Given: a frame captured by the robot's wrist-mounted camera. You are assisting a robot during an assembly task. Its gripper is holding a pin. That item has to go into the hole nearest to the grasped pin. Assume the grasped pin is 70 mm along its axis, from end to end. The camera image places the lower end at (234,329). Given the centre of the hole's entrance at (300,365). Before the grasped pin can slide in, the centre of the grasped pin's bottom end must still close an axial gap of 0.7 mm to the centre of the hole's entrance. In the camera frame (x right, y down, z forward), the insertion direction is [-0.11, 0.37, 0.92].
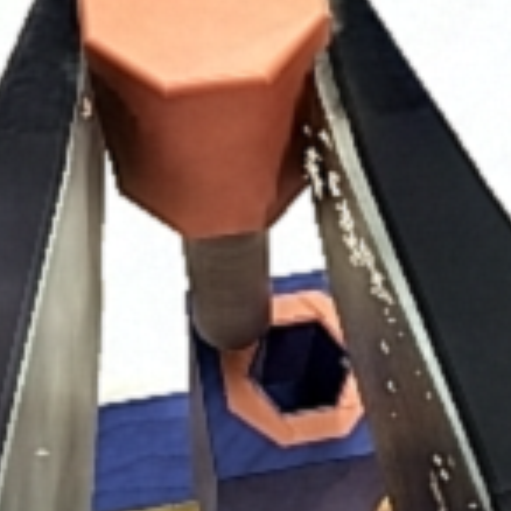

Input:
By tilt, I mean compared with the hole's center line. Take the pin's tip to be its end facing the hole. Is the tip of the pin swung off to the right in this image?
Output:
Yes.
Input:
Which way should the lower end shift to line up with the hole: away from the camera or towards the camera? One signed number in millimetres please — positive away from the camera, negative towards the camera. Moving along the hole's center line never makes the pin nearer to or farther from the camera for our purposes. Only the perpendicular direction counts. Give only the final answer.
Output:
-3
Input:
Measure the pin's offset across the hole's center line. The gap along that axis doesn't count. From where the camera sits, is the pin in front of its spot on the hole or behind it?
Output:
behind
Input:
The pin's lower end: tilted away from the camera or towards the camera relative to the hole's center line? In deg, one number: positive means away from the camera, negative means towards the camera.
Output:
-4
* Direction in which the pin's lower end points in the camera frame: [-0.05, 0.44, 0.90]
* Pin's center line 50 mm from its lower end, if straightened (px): (246,152)
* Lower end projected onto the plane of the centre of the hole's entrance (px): (234,331)
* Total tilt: 5 deg
